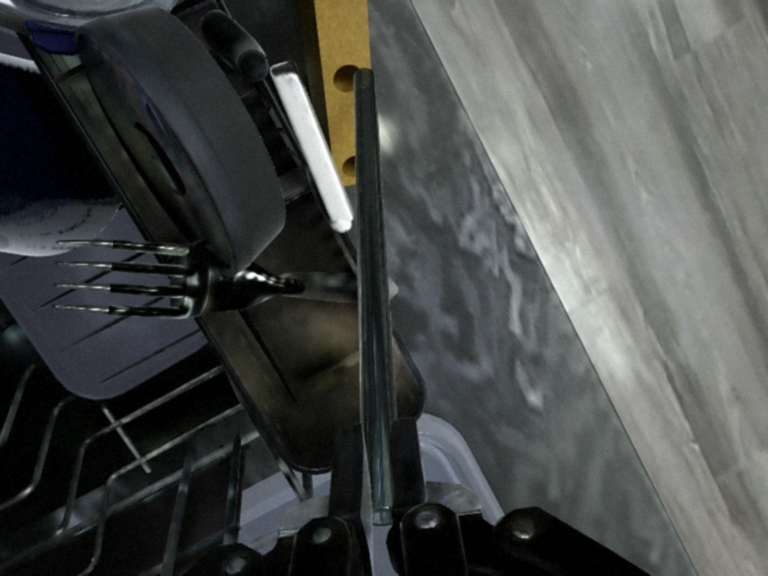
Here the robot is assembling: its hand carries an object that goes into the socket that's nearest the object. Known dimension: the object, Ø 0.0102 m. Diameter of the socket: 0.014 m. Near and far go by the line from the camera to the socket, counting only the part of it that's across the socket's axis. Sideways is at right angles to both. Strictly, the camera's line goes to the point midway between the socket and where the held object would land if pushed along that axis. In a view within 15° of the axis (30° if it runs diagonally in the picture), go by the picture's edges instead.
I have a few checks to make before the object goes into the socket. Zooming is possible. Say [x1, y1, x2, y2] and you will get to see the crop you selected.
[310, 20, 410, 120]
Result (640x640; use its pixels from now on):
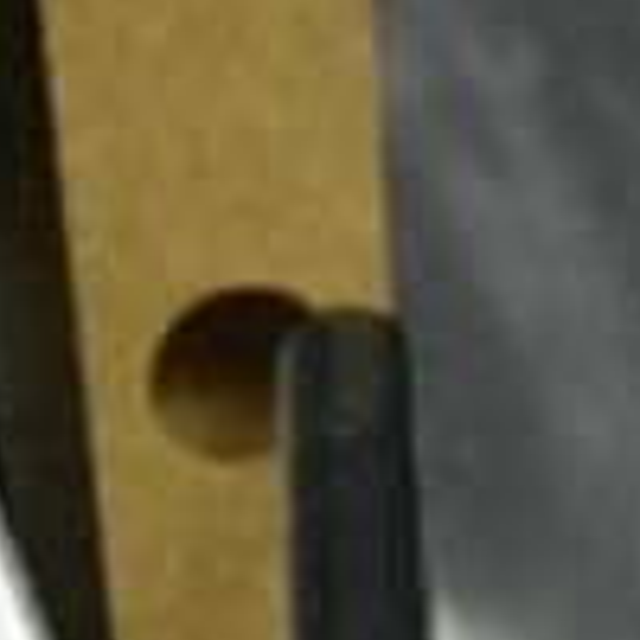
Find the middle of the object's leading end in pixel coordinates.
(350, 369)
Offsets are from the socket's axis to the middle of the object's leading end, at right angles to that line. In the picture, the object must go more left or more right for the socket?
More left
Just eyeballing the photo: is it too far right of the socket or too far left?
It's too far right.
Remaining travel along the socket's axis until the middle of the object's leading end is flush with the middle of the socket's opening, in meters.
0.0026 m
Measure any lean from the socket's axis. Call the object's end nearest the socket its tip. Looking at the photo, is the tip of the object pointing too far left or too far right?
It's pointing too far right.
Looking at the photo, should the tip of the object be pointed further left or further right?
It should be pointed further left.
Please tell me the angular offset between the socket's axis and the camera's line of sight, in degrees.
33
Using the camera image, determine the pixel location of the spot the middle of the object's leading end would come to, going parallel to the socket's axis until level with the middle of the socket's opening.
(340, 350)
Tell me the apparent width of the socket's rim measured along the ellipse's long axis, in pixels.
195
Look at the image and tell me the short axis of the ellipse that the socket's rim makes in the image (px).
168
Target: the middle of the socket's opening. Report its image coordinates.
(242, 375)
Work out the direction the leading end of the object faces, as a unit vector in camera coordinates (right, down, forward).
[-0.04, -0.73, 0.68]
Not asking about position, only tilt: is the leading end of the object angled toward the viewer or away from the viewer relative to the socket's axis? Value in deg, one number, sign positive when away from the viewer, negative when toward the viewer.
7
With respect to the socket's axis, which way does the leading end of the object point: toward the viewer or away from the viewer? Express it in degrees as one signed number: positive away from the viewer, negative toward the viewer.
7
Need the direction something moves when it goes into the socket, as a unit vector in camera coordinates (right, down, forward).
[-0.29, -0.71, 0.64]
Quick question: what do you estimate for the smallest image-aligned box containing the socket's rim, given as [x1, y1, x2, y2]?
[148, 285, 335, 462]
